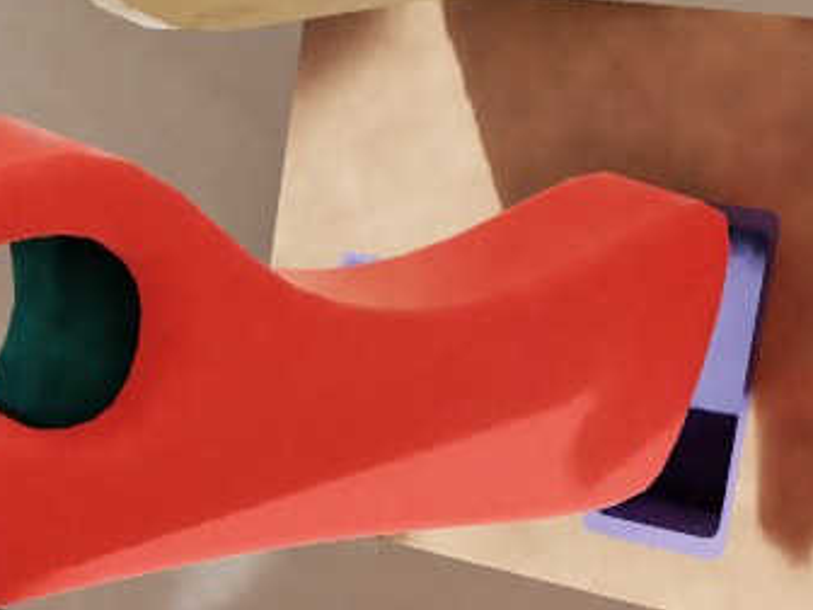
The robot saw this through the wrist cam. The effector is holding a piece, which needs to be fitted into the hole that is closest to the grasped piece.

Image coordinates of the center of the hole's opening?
(678, 376)
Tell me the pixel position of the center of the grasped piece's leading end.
(654, 335)
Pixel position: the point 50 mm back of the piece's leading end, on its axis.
(415, 352)
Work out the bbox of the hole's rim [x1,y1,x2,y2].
[591, 212, 770, 541]
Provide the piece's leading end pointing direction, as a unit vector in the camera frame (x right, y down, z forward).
[0.63, -0.07, 0.77]
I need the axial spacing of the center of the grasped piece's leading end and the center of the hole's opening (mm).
6 mm
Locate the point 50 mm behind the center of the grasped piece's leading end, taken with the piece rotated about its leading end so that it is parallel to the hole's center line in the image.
(454, 343)
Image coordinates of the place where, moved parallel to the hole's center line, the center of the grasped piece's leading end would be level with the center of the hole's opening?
(674, 335)
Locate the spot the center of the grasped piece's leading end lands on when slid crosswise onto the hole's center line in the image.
(658, 377)
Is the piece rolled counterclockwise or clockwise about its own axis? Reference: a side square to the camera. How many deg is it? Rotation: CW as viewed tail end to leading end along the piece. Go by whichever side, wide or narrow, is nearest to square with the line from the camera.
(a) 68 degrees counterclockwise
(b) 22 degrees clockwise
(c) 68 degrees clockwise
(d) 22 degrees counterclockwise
b
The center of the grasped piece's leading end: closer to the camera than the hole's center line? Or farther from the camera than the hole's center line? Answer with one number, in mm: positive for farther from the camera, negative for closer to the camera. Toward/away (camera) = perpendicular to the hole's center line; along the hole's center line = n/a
0
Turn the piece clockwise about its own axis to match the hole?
No
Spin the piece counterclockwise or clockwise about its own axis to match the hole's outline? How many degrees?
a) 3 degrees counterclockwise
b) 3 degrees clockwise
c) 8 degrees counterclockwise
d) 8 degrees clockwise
c
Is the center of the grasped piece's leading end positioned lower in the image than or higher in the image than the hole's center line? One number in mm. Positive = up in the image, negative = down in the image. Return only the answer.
5
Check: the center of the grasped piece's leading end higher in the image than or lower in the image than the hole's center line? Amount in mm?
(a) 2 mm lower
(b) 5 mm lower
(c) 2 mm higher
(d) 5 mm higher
d
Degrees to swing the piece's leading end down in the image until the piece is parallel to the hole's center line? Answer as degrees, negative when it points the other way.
1
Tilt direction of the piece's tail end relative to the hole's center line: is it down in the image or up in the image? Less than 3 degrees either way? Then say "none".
none
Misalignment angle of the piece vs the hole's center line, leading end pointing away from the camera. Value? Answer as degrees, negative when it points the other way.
-5
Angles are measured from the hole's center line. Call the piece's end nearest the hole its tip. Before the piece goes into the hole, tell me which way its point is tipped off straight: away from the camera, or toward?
Toward
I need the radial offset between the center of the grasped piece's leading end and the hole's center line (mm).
5 mm
